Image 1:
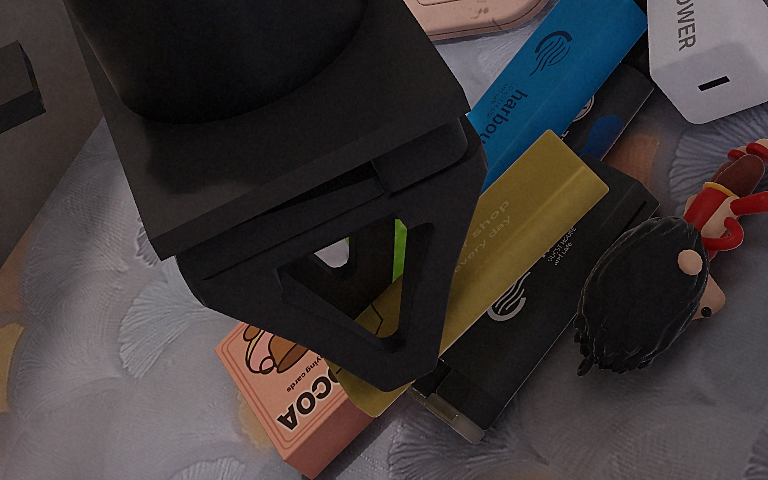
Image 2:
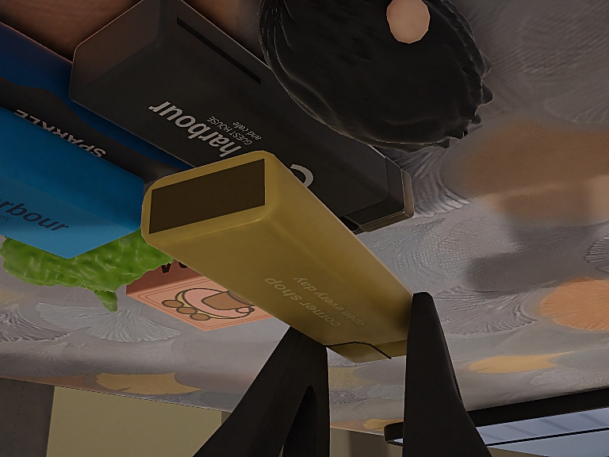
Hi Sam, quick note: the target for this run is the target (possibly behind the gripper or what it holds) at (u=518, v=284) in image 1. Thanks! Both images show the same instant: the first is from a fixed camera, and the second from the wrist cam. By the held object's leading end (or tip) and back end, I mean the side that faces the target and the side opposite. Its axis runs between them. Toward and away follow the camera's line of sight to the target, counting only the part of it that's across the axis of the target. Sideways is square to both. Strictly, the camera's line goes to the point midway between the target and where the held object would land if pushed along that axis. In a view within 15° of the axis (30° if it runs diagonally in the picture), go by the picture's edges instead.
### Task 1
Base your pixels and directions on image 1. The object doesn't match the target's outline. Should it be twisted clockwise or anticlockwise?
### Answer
anticlockwise

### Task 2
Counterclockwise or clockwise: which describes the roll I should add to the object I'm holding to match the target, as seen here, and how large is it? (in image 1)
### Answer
Counterclockwise, 12°.

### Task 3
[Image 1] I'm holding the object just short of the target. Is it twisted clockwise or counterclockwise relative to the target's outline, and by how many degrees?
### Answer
Clockwise, 12 degrees.

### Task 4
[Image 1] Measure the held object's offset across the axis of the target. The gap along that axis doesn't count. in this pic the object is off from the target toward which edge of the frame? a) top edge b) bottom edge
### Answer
b

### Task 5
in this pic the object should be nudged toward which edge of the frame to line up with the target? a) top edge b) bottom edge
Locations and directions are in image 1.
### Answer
a

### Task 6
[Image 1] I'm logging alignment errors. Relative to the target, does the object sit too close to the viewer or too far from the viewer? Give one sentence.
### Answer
It sits too close to the viewer.

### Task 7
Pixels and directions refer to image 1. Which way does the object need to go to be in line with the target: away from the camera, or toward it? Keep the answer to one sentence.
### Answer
It needs to go away from the camera.
